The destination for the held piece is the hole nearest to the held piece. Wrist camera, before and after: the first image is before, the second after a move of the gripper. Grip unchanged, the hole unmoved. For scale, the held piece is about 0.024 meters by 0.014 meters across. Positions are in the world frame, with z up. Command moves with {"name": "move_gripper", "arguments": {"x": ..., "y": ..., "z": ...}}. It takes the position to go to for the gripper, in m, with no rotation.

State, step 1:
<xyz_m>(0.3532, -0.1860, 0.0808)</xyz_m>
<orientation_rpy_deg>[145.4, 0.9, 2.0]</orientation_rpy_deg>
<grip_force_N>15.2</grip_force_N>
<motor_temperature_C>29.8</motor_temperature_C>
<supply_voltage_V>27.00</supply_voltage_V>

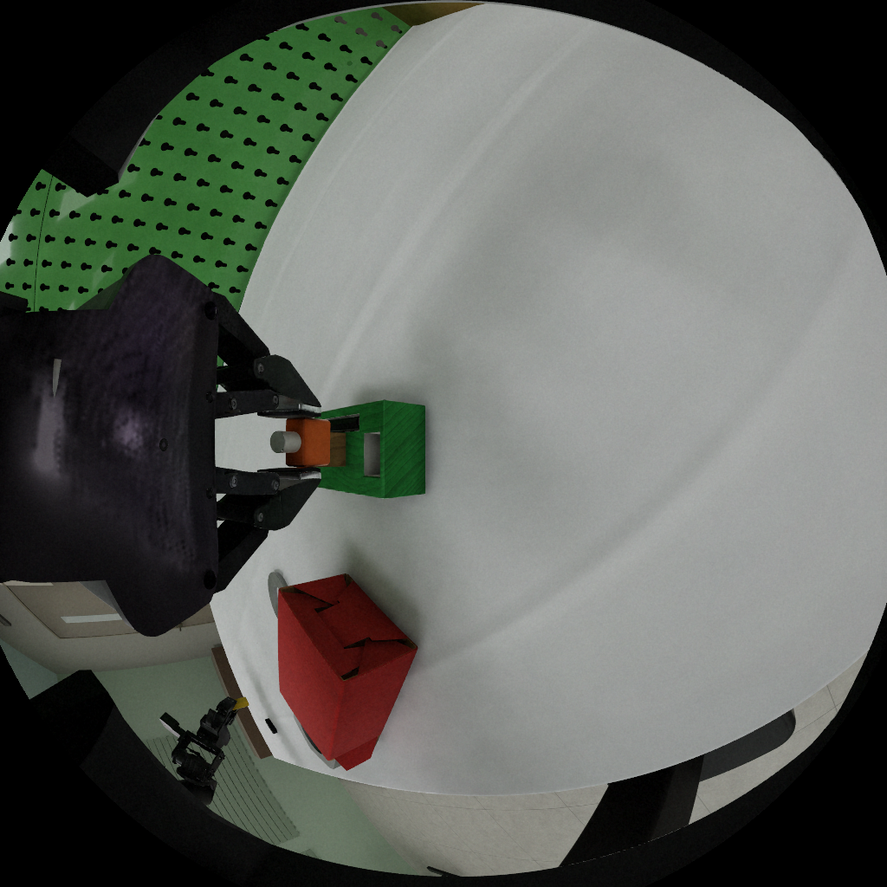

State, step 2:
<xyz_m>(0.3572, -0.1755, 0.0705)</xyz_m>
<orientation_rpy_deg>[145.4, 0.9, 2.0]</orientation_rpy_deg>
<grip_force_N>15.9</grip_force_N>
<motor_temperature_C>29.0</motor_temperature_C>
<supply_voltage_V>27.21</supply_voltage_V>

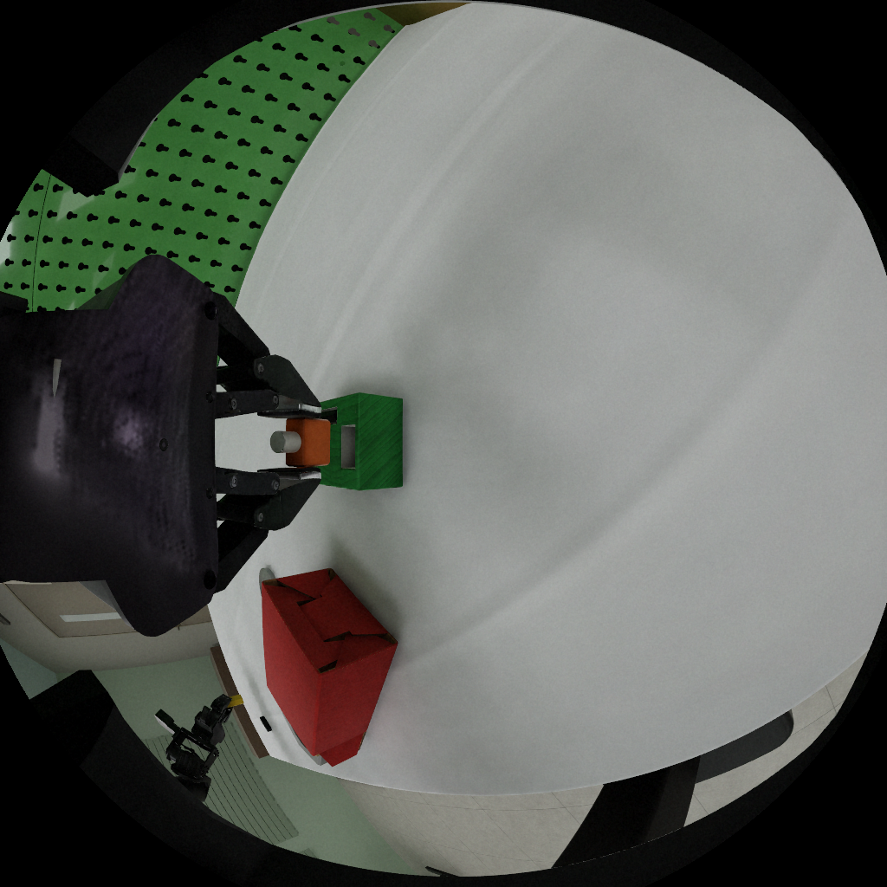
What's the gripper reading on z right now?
0.0705
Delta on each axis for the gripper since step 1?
(0.0040, 0.0105, -0.0103)
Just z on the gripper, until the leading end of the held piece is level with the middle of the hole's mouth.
{"name": "move_gripper", "arguments": {"x": 0.3572, "y": -0.1755, "z": 0.0486}}
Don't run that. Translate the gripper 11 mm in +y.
{"name": "move_gripper", "arguments": {"x": 0.3572, "y": -0.1645, "z": 0.0705}}
